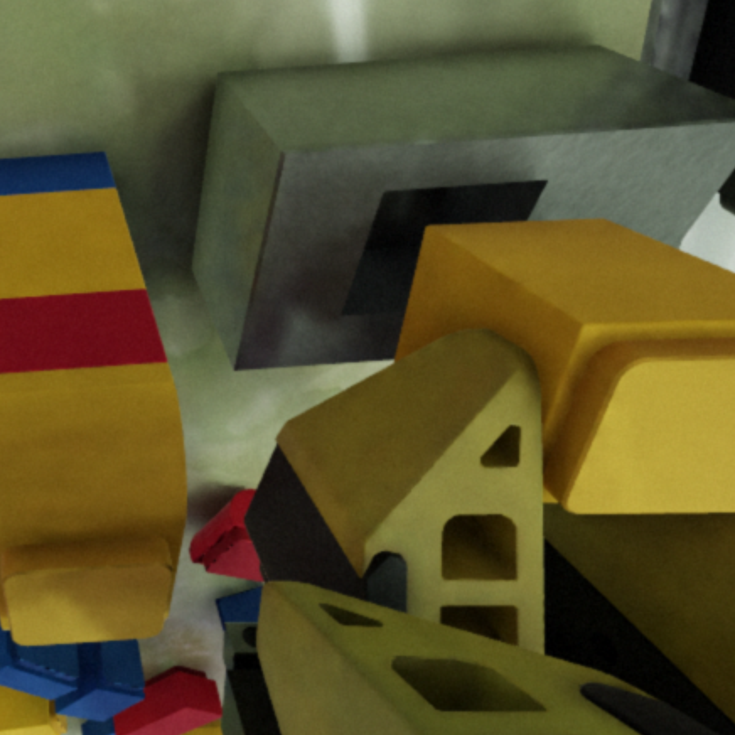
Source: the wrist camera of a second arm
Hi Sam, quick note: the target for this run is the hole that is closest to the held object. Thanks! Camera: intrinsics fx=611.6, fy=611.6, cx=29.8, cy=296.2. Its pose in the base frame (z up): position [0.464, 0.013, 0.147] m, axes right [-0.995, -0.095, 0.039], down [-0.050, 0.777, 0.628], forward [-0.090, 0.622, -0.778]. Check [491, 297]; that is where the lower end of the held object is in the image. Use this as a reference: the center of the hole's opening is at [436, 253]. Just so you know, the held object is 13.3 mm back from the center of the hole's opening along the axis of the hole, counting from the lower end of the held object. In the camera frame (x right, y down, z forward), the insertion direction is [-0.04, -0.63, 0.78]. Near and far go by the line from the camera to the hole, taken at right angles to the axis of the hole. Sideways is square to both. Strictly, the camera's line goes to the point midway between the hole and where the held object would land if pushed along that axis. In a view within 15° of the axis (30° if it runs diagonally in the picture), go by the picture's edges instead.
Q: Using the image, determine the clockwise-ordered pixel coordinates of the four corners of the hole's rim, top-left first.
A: [383, 191], [548, 179], [481, 305], [340, 315]
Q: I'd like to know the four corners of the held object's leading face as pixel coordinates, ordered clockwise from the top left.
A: [425, 225], [604, 217], [550, 363], [392, 367]
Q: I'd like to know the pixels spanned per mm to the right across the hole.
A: 5.4
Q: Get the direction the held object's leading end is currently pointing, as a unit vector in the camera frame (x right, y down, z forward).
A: [0.05, -0.44, 0.90]
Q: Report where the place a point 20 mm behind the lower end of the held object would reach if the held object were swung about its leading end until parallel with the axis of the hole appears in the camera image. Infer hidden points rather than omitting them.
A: [564, 371]
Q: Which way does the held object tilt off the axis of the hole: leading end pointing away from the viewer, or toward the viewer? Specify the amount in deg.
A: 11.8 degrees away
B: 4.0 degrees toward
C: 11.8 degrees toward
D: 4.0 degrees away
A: A
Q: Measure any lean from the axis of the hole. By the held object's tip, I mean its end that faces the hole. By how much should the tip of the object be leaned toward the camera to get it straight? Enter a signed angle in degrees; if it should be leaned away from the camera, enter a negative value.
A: 11.8°
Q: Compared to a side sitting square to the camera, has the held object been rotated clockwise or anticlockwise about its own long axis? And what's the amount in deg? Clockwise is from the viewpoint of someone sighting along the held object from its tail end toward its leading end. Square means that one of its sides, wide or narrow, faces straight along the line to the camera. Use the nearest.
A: 35.6 degrees anticlockwise
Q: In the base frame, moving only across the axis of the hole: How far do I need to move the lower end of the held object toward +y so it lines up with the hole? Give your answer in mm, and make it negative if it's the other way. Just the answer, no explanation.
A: -1
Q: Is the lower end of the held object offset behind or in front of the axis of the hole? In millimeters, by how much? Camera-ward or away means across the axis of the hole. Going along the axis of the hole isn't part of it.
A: 4 mm behind
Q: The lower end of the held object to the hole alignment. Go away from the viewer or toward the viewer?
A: toward
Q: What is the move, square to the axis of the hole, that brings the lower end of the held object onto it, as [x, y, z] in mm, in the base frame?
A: [4.2, -1.1, 0.0]
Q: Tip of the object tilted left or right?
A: Left
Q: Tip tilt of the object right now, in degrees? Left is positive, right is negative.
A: +6.6°
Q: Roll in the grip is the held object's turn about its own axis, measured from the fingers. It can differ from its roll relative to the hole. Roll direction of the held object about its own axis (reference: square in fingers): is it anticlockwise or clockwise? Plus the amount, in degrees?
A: 0.8 degrees anticlockwise
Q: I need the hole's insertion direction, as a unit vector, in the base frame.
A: [0.00, 0.00, -1.00]
